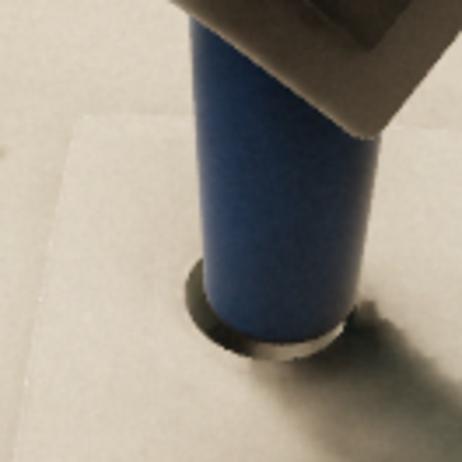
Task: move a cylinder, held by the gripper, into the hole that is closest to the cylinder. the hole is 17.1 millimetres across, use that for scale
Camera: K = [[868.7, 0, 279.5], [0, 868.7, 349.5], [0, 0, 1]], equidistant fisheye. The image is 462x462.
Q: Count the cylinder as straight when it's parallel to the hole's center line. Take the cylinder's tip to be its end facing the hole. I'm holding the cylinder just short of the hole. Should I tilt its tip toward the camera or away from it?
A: Toward the camera.

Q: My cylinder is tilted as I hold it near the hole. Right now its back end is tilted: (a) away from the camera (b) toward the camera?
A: b

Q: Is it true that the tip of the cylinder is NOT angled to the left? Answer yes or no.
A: yes

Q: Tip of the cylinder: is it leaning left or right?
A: Right.

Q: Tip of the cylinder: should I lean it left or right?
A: Left.

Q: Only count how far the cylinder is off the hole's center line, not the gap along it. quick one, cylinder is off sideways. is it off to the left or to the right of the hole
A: to the right

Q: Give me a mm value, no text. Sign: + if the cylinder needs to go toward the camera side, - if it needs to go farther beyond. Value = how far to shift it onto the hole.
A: -0.9
